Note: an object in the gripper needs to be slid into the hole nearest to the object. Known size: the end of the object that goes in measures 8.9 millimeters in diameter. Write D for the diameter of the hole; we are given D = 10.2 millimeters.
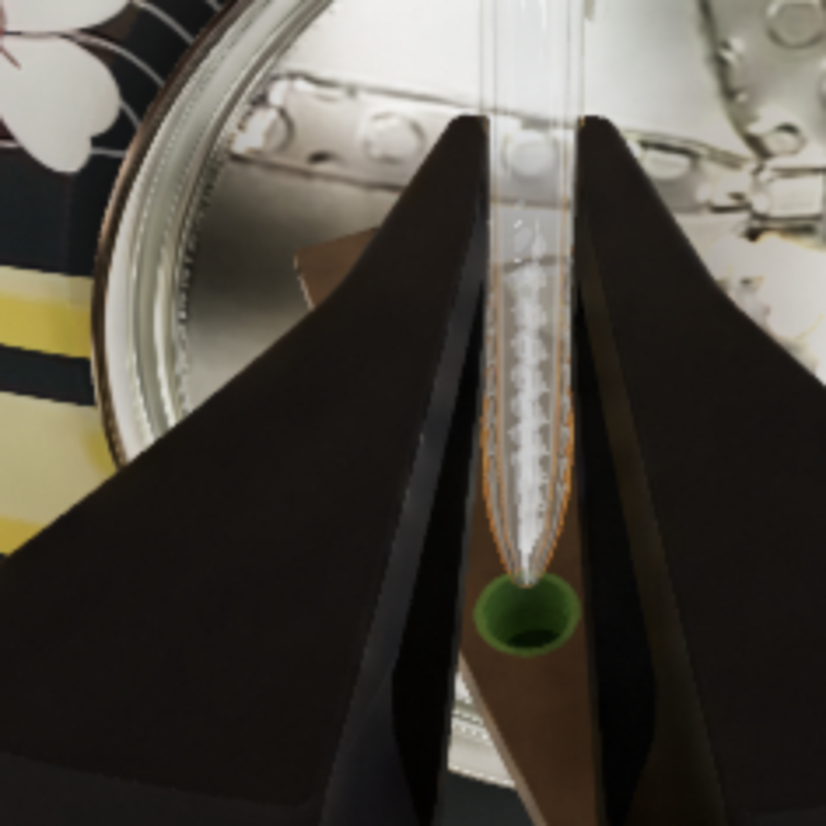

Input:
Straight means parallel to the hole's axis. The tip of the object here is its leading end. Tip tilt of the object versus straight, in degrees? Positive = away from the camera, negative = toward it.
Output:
-8°
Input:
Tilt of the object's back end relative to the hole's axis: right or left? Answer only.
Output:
Right
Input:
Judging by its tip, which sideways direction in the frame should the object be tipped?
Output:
Right
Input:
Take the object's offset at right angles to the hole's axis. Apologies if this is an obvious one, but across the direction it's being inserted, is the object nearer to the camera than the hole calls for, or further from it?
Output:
further
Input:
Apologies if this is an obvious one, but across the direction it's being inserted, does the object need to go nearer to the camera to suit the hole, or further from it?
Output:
nearer
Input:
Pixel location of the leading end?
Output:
(525, 577)
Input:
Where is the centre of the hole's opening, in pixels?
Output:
(527, 612)
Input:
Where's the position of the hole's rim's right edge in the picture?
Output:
(570, 604)
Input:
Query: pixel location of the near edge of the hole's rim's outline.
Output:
(534, 648)
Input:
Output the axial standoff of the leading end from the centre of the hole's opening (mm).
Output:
0.5 mm
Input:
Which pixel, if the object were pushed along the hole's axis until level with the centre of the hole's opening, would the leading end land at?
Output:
(525, 579)
